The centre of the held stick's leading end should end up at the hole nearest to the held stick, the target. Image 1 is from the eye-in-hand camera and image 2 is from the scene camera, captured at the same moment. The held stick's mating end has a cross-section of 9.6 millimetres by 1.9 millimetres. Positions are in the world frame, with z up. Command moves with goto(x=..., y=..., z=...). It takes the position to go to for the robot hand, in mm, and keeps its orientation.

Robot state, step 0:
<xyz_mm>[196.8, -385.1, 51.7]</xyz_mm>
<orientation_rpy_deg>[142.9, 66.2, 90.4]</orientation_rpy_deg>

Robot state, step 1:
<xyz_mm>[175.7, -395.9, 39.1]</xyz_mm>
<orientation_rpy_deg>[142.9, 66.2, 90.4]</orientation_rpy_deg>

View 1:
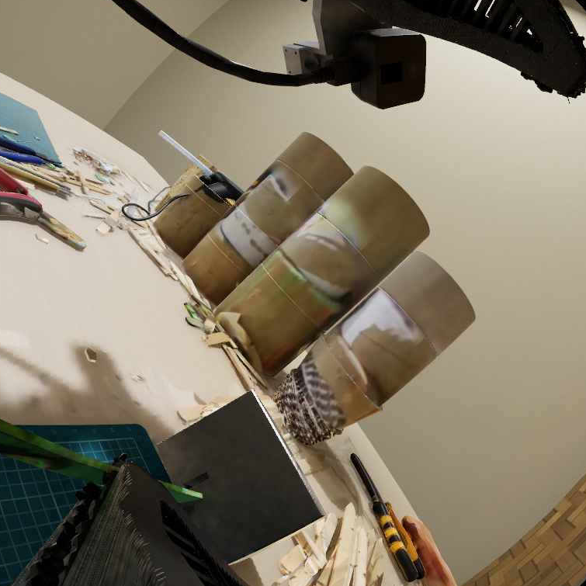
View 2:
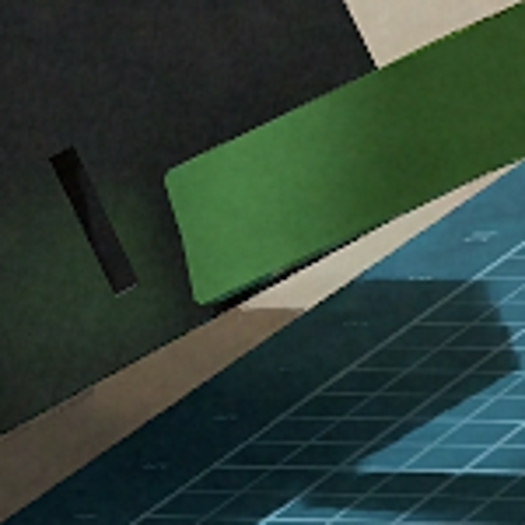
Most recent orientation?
[142.9, 66.2, 90.4]
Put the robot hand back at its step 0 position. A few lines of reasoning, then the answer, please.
Now at [175.7, -395.9, 39.1]
Move by [21.1, 10.8, 12.6]
x: 175.7 + 21.1 = 196.8
y: -395.9 + 10.8 = -385.1
z: 39.1 + 12.6 = 51.7
Answer: goto(x=196.8, y=-385.1, z=51.7)
